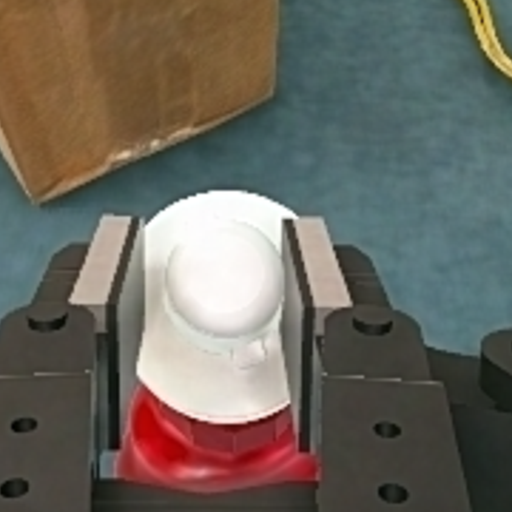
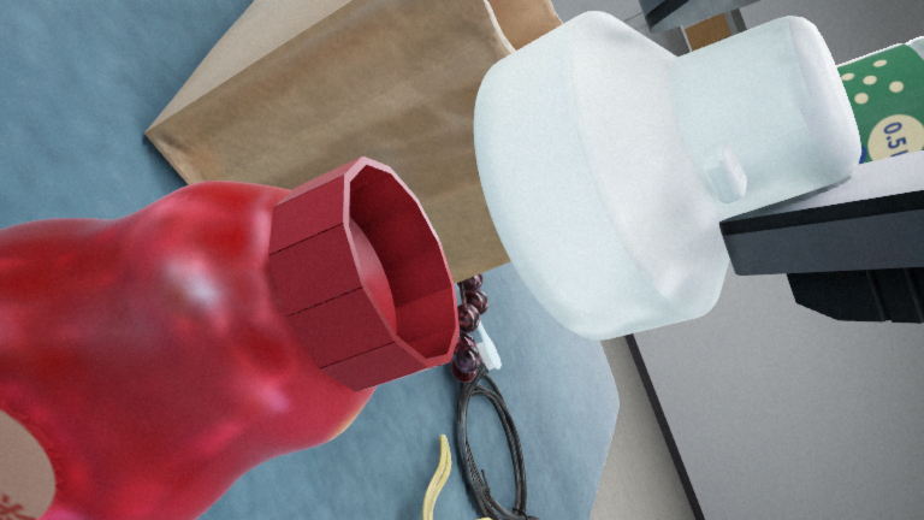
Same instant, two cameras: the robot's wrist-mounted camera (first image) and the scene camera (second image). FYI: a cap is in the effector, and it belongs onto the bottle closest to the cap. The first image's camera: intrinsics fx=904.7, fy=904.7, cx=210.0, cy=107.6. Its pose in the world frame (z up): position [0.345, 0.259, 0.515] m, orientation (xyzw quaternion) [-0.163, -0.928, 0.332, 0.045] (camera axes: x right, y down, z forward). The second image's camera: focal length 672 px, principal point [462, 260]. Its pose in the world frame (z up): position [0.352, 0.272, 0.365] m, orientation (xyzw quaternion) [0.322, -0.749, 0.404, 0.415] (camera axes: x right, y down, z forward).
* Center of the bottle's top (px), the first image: [229, 352]
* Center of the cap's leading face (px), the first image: [227, 312]
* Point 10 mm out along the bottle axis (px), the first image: [229, 333]
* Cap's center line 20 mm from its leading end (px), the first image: [225, 292]
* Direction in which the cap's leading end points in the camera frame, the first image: [0.03, 0.39, 0.92]
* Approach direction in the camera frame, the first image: [0.03, 0.63, 0.78]
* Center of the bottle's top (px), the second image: [407, 259]
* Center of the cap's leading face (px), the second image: [564, 196]
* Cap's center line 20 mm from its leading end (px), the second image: [699, 143]
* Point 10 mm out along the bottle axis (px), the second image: [462, 238]
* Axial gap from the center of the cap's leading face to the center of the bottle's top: 28.0 mm
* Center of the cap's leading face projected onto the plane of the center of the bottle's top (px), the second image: [398, 262]
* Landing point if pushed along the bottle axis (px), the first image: [228, 369]

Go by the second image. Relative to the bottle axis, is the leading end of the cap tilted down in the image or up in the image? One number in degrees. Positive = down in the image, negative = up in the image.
0

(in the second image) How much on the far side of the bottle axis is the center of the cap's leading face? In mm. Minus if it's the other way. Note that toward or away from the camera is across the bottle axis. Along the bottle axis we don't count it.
-4.0

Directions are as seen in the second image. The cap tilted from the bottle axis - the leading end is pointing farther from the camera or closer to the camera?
Farther

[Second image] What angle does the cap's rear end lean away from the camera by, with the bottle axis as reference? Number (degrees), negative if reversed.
-16
